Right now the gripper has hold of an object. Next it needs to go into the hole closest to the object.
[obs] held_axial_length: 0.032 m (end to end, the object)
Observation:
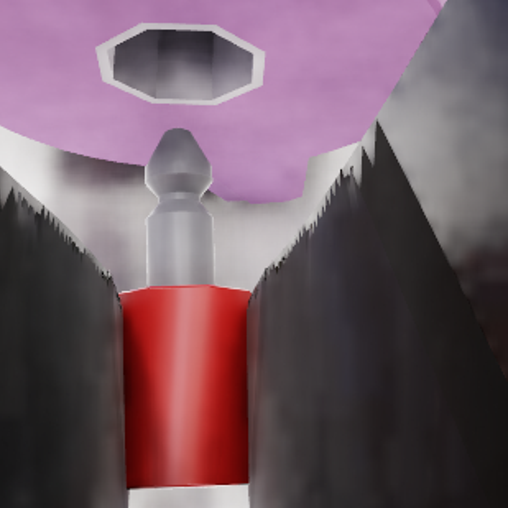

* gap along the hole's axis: 4.3 mm
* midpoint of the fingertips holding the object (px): (180, 275)
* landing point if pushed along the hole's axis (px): (179, 87)
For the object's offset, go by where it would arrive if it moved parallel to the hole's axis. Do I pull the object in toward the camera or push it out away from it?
Pull it in toward the camera, 3.8 mm.
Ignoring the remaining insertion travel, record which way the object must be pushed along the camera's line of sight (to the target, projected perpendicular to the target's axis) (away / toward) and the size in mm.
Toward, 3.8 mm
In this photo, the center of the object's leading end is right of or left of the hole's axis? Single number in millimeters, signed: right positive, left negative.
-0.1
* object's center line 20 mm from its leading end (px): (183, 351)
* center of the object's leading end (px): (177, 130)
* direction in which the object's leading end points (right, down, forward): [-0.03, -0.98, 0.18]
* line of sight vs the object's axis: 72 degrees
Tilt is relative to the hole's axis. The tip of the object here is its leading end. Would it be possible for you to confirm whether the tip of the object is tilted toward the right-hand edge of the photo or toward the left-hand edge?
It is tilted toward the left-hand edge.
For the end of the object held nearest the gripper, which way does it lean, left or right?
right
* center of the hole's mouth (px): (181, 66)
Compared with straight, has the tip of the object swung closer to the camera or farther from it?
closer
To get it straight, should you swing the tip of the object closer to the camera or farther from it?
farther
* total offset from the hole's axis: 3.8 mm
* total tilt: 8 degrees
